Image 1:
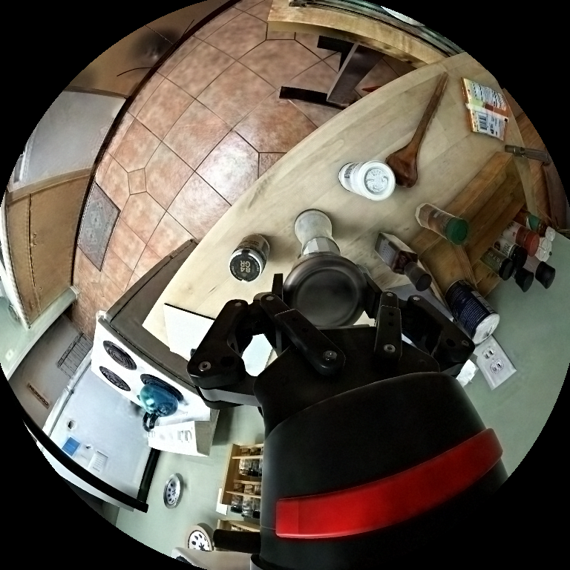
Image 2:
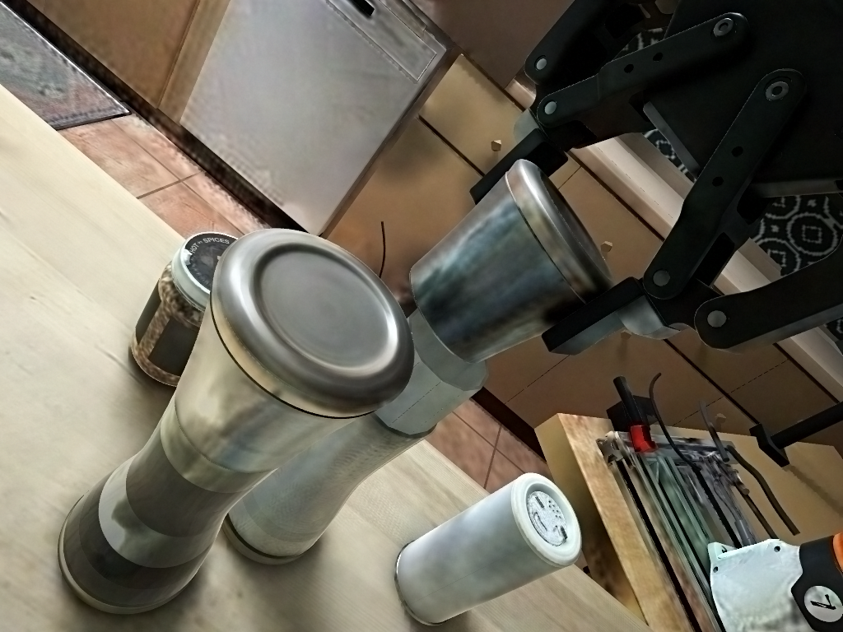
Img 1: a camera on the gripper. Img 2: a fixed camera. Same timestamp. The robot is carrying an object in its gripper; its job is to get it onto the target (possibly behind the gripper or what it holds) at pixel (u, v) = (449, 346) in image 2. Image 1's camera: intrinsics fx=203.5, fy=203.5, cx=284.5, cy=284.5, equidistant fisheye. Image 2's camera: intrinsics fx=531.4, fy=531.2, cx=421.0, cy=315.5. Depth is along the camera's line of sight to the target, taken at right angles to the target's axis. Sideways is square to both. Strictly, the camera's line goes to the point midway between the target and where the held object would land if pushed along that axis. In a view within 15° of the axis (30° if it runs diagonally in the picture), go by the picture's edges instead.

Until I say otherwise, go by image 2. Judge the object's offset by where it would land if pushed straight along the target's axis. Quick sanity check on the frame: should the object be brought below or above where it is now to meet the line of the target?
Below
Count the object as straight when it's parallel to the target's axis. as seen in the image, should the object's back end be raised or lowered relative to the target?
it should be raised.
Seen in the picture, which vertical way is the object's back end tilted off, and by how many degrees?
Down, 9°
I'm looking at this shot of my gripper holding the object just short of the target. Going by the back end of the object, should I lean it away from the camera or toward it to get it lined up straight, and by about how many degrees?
Toward the camera, 9°
